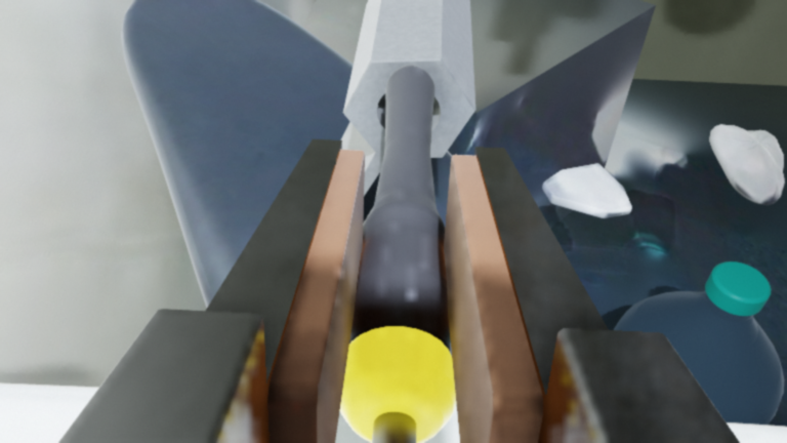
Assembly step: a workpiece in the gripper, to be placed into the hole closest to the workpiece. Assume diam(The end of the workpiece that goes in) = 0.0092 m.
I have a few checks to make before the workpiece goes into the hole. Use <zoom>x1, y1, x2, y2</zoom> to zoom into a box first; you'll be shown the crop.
<zoom>300, 0, 560, 260</zoom>
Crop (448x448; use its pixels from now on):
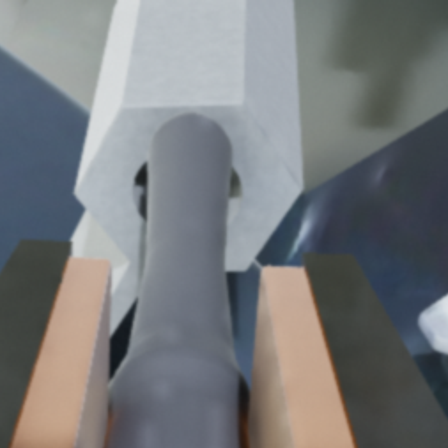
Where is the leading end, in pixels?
(191, 136)
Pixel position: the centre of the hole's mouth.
(187, 194)
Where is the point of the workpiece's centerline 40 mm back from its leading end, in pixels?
(181, 349)
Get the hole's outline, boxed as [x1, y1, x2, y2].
[132, 146, 242, 238]
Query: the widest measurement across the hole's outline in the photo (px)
110 px
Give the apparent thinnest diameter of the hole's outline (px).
93 px
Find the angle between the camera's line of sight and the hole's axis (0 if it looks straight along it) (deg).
34 degrees
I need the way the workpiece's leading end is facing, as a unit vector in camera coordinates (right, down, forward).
[0.04, -0.62, 0.78]
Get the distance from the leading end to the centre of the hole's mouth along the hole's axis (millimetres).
1.7 mm
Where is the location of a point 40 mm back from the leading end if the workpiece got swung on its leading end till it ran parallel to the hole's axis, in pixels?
(170, 376)
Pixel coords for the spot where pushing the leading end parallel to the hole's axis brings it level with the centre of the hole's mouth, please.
(191, 128)
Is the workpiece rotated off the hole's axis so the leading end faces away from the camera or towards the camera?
away
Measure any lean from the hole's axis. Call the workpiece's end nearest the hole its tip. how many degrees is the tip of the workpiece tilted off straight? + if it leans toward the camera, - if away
-4°
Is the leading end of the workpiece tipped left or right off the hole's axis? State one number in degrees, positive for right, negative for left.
-1
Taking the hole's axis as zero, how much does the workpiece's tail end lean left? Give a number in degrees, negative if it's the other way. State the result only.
-1
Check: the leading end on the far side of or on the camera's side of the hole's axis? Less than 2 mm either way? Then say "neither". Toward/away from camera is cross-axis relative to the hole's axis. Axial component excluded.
camera's side
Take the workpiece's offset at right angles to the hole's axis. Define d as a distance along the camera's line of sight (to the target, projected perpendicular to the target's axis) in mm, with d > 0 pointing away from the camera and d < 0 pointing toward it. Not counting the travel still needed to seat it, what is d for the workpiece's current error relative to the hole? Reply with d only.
-8.9
